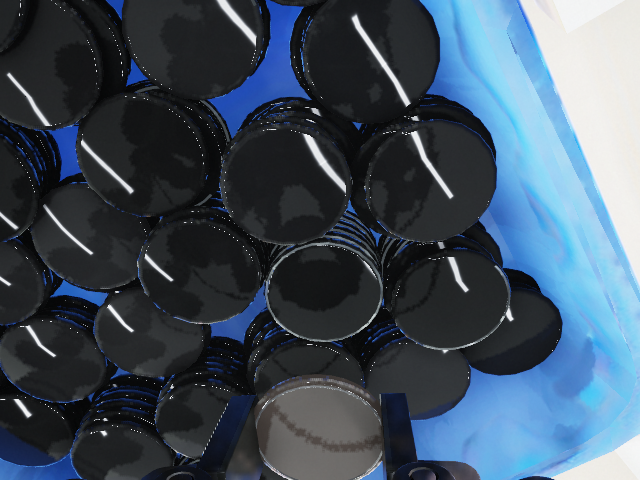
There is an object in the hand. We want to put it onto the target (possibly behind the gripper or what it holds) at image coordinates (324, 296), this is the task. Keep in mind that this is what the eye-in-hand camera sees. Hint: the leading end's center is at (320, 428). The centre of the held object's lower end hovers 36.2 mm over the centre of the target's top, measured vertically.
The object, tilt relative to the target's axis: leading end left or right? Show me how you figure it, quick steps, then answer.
Leading end at (320, 428)
10 mm back along its center line: (317, 457)
If it were straight, that would be at (320, 458)
The difference has a component of 3.0 px left
At about 4.02 px/mm, that's 3.0 / 4.02 = 0.7 mm
Its tail end leans asin(0.7 / 10) = 4° that way, so its leading end points right
So: right
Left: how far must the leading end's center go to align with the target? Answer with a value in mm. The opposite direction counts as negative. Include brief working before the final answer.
Leading end at (320, 428), target at (324, 296)
Gap along the axis ≈ 36.2 mm
Pushed straight on, it lands at (319, 343)
Its miss has a component of 5.8 px left
Scale that way ≈ 3.23 px/mm
Offset = 5.8 / 3.23 = 1.8 mm
So: -1.8
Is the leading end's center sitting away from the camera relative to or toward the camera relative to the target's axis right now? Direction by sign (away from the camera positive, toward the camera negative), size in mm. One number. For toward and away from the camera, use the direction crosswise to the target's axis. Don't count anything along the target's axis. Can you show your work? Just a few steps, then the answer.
Leading end at (320, 428), target at (324, 296)
Gap along the axis ≈ 36.2 mm
Pushed straight on, it lands at (319, 343)
Its miss has a component of 46.4 px away from the camera
Scale that way ≈ 2.65 px/mm
Offset = 46.4 / 2.65 = 17.5 mm
So: 17.5
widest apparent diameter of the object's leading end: 139 px
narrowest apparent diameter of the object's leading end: 104 px
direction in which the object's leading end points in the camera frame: [0.07, -0.44, 0.89]
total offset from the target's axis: 17.6 mm
